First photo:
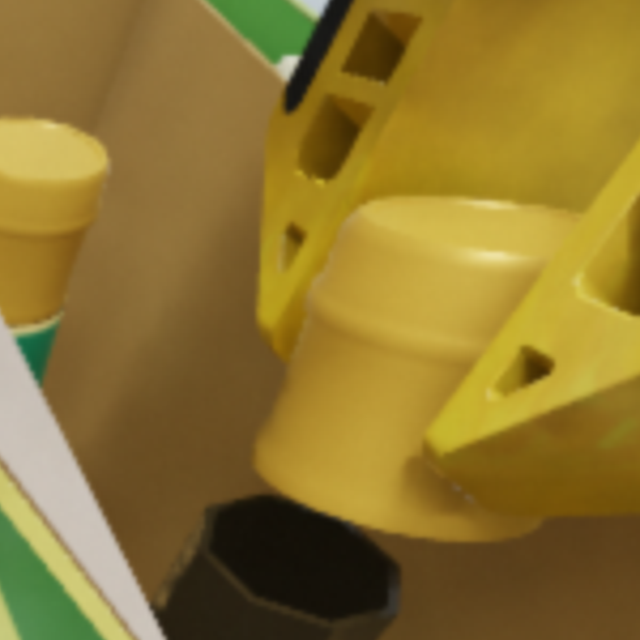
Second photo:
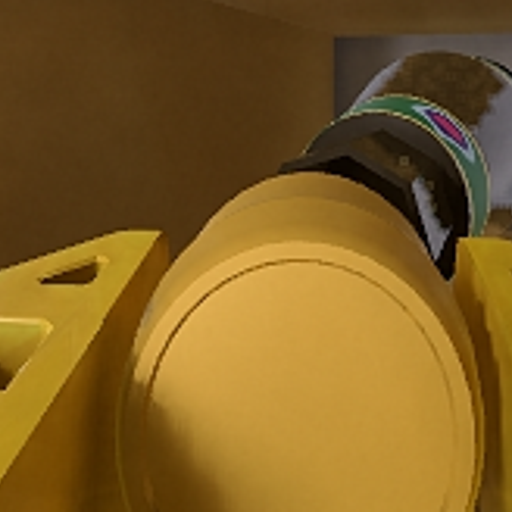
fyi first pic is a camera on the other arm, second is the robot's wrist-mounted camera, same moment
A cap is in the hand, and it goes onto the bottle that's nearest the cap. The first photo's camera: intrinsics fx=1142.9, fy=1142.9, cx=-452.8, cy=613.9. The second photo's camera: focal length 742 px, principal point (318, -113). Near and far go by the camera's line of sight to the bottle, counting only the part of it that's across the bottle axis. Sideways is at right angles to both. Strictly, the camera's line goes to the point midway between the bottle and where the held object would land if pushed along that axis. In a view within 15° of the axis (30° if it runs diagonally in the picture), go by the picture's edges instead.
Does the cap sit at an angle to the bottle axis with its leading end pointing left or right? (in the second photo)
Left

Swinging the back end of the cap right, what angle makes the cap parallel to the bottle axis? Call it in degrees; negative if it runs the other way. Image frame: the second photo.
-14

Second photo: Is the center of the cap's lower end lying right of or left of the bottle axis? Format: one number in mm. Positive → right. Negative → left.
-0.3

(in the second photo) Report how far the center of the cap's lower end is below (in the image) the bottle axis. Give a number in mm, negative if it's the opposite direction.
4.9

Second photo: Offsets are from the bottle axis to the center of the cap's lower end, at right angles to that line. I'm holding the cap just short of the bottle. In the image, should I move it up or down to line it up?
up
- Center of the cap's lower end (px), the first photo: (390, 481)
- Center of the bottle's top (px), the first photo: (300, 557)
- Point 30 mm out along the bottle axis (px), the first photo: (417, 386)
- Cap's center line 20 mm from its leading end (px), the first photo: (453, 338)
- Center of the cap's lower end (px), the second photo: (309, 311)
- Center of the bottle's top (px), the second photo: (338, 245)
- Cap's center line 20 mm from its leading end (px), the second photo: (303, 370)
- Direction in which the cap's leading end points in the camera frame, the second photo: [0.01, 0.25, 0.97]
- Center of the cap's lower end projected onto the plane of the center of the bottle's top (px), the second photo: (336, 281)
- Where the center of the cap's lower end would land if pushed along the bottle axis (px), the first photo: (334, 558)
